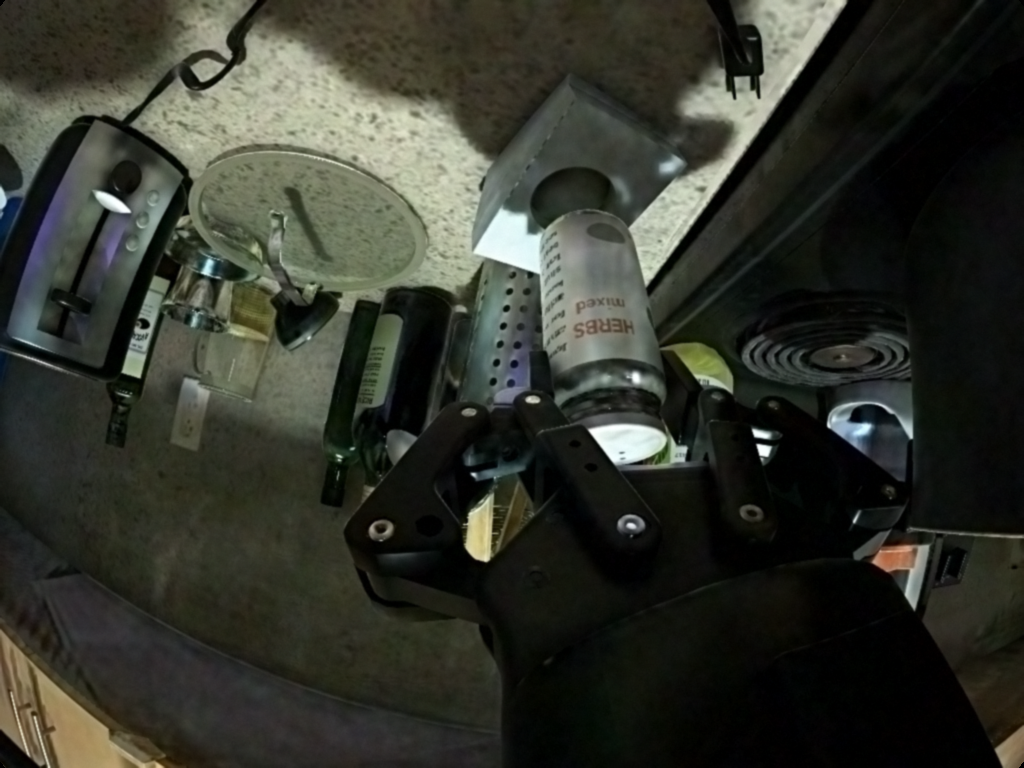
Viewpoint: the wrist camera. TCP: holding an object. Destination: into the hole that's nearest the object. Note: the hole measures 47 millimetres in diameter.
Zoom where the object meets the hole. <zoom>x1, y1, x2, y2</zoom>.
<zoom>410, 50, 820, 460</zoom>
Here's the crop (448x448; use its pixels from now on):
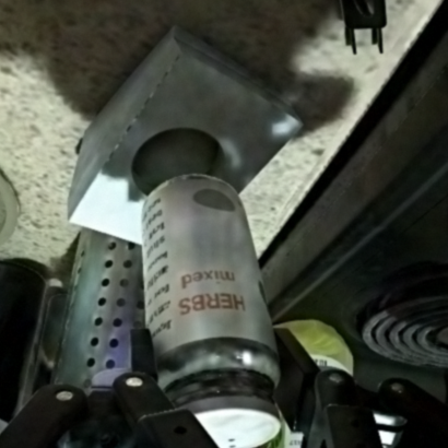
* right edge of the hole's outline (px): (224, 154)
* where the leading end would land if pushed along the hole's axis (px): (178, 167)
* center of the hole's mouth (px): (178, 167)
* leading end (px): (191, 210)
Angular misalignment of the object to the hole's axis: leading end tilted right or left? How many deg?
right, 5°
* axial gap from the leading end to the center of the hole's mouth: 32.7 mm
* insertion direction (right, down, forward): [-0.09, -0.86, 0.50]
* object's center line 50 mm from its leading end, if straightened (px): (216, 298)
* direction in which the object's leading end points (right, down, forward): [0.00, -0.87, 0.50]
